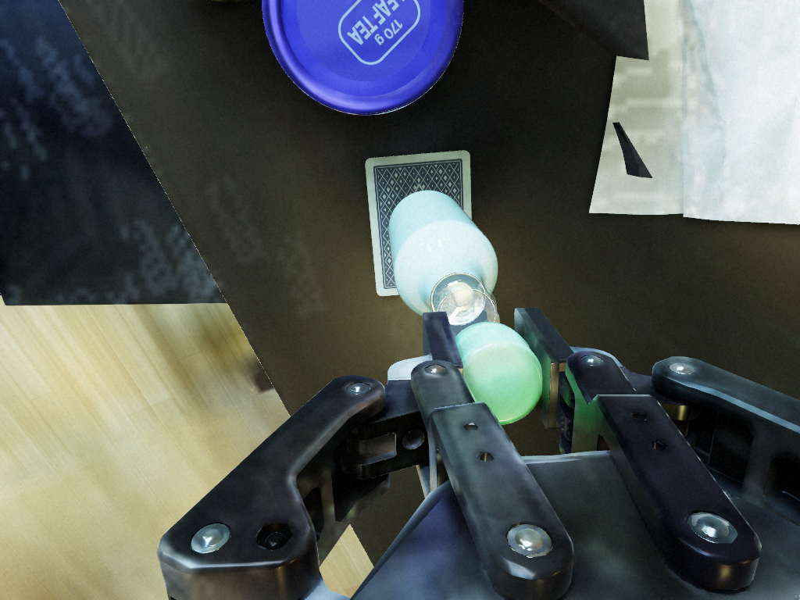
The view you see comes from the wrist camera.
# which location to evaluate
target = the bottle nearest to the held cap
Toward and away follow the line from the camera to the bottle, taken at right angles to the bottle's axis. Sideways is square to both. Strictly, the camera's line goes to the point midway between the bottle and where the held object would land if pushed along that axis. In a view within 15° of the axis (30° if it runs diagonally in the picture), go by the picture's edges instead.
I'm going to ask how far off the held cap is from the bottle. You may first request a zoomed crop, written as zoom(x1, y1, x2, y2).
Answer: zoom(430, 270, 580, 420)
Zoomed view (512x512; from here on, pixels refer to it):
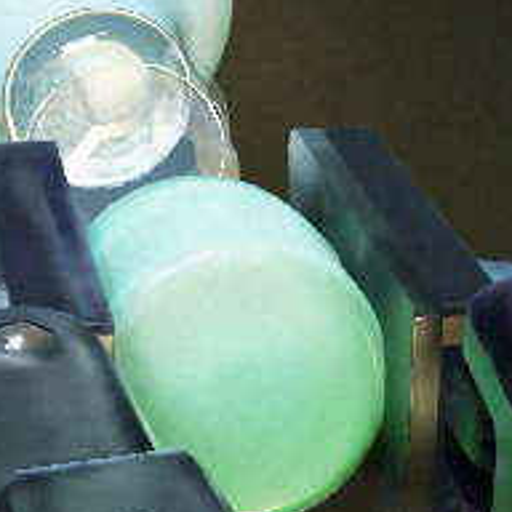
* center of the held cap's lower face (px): [194, 312]
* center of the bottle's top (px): [145, 208]
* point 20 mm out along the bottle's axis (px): [185, 298]
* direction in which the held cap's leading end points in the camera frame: [-0.02, -0.19, 0.98]
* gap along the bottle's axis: 19.5 mm
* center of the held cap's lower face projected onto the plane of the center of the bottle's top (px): [154, 223]
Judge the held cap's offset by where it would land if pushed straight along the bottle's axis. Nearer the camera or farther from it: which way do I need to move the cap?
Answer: Nearer the camera.
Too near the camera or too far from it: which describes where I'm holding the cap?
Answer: Too far from it.
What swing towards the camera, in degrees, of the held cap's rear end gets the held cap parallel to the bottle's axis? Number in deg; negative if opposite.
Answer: -9
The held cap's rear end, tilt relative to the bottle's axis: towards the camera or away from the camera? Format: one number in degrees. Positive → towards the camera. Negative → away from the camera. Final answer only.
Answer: 9
